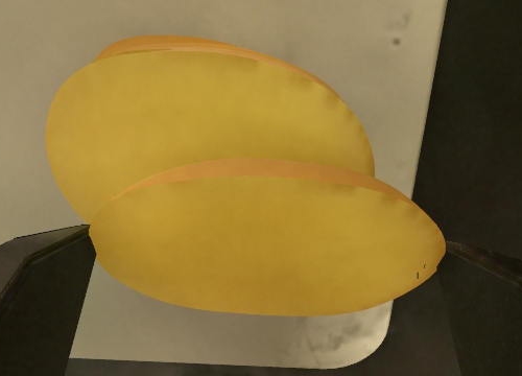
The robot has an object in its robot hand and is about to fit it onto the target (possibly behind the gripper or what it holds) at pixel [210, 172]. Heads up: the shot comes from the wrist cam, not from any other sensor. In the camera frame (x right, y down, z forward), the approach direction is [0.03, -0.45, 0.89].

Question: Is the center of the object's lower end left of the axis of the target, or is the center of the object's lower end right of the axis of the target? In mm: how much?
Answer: Right, 13.3 mm
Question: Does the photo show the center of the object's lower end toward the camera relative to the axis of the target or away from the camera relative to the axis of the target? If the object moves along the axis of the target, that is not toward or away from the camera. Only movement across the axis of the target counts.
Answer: Away
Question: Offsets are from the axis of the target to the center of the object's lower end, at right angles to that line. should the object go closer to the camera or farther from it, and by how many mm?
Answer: closer to the camera, 6.1 mm
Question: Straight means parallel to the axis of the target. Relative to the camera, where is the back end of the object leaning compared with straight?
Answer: Away from the camera
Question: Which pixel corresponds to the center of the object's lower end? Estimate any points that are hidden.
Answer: (267, 234)
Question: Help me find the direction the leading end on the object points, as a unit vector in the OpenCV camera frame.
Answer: [0.02, -0.78, 0.62]
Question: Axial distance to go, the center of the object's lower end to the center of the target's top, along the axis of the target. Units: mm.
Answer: 13.4 mm
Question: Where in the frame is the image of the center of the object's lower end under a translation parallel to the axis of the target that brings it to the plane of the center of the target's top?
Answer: (267, 203)
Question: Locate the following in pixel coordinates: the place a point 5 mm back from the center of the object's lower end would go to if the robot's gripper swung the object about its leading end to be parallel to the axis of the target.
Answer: (267, 248)
